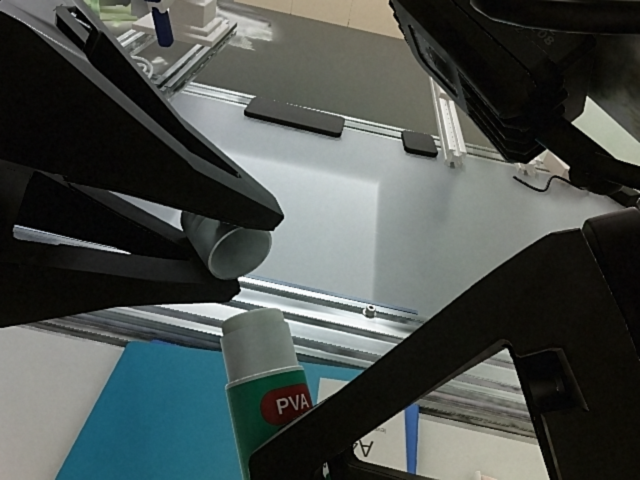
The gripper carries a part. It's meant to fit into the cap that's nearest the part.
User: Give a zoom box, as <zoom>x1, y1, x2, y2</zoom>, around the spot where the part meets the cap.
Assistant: <zoom>50, 130, 400, 480</zoom>
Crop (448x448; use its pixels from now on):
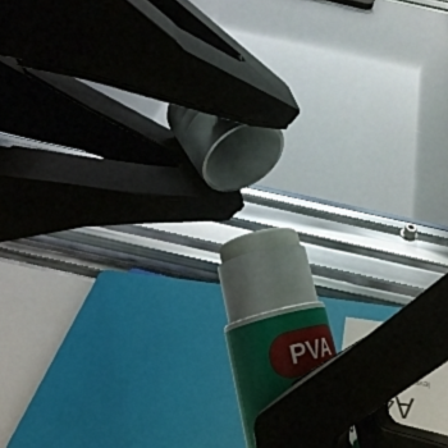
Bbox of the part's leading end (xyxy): [217, 225, 296, 250]
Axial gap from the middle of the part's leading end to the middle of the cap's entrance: 1.90 cm
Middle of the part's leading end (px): (257, 238)
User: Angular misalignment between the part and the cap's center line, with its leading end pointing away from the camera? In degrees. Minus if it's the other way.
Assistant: -21
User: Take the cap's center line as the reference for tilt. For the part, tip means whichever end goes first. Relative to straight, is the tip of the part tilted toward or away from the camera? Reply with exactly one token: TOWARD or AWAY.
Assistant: TOWARD
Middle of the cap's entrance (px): (244, 157)
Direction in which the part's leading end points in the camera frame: [-0.25, -0.92, 0.31]
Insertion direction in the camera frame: [-0.54, -0.61, 0.59]
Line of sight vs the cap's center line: 50°
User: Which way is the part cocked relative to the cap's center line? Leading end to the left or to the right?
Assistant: Right
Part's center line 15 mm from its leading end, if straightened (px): (295, 294)
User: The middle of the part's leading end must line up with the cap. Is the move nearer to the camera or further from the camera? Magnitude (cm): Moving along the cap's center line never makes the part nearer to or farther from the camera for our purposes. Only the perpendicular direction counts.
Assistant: Nearer, 0.03 cm
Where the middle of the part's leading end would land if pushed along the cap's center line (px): (216, 177)
